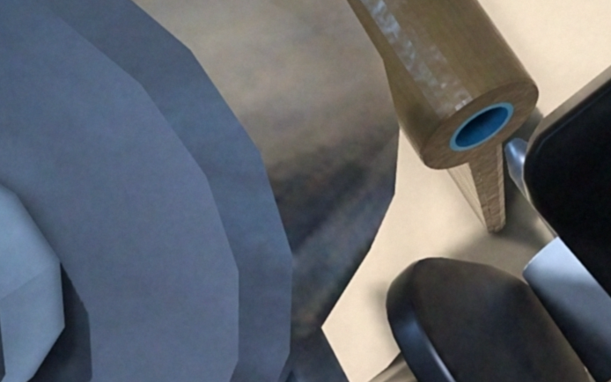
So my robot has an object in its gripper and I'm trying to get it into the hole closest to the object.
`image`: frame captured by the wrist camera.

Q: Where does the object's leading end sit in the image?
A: [511, 142]

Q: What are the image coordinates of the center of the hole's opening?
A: [481, 127]

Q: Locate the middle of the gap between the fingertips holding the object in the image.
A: [599, 259]

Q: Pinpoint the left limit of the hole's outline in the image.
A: [456, 145]

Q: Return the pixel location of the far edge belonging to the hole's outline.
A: [488, 136]

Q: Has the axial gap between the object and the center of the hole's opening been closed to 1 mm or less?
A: no

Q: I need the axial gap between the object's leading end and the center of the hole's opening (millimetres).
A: 6.2 mm

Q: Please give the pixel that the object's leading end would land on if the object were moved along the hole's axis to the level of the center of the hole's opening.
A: [489, 110]

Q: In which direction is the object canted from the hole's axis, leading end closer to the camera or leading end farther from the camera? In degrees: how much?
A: closer, 3.8°

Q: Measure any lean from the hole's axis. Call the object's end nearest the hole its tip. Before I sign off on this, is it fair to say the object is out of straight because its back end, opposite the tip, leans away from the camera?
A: Yes

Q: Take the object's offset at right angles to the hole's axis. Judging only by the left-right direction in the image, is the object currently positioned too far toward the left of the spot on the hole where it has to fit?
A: No

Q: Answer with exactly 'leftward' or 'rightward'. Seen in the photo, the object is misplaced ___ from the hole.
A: rightward

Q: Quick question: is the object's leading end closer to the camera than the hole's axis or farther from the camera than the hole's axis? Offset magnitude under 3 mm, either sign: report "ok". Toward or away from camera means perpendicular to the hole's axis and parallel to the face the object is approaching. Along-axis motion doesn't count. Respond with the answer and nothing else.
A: closer

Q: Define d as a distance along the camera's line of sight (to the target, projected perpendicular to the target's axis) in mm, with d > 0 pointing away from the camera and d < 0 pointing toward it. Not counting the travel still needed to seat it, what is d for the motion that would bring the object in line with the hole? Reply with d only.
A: 3.7
